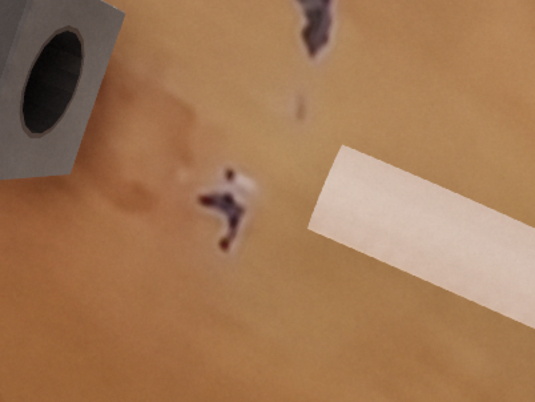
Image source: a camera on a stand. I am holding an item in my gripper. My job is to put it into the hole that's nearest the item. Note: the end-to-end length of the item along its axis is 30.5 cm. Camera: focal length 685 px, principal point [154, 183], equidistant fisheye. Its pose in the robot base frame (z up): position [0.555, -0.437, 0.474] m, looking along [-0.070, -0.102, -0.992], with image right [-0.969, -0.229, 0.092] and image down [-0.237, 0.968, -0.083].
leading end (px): [324, 186]
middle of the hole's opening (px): [53, 82]
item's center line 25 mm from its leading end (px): [515, 263]
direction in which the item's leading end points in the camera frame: [-0.89, -0.36, 0.28]
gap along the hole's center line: 37.5 mm
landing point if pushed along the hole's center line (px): [54, 82]
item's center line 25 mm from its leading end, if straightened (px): [515, 264]

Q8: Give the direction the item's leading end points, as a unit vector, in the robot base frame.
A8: [0.93, -0.17, -0.33]

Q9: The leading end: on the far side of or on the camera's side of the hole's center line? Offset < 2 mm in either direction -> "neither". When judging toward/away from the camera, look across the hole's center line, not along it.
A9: neither

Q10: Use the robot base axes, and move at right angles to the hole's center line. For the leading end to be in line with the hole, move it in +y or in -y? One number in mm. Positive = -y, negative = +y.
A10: -0.1

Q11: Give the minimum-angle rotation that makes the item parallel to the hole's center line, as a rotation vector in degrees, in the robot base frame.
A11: [0, 0, 0]
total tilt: 0°
